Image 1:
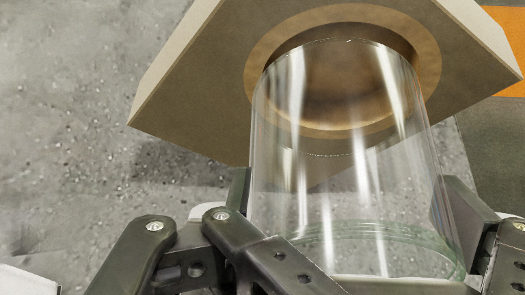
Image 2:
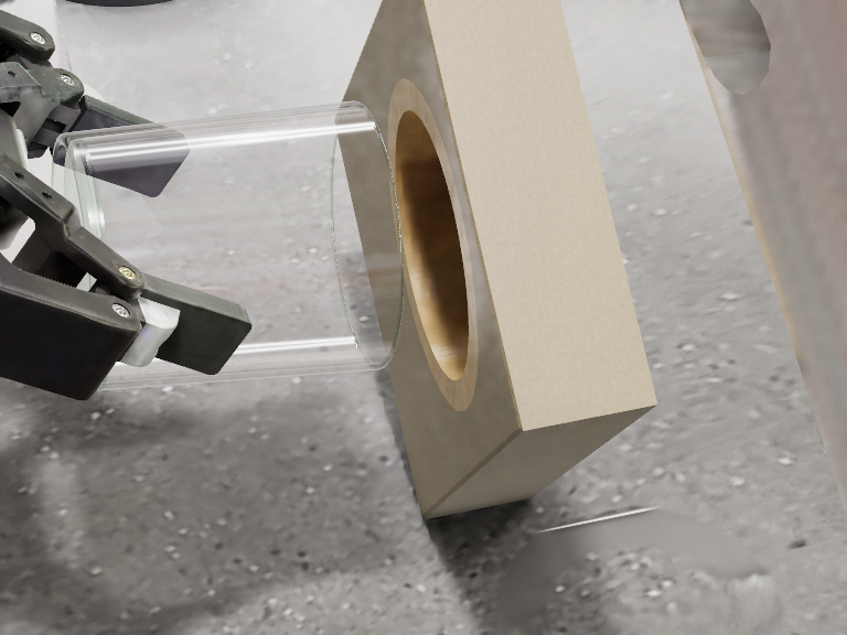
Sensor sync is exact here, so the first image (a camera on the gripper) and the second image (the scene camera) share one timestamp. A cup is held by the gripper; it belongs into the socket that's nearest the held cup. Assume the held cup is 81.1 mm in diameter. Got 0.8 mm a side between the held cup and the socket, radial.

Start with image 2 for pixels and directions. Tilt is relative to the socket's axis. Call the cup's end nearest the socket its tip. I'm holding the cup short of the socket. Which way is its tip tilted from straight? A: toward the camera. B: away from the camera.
B
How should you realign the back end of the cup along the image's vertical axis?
Tilt it down
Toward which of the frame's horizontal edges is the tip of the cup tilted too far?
Toward the bottom edge
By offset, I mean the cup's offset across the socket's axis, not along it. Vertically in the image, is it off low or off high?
High
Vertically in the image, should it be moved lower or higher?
Lower
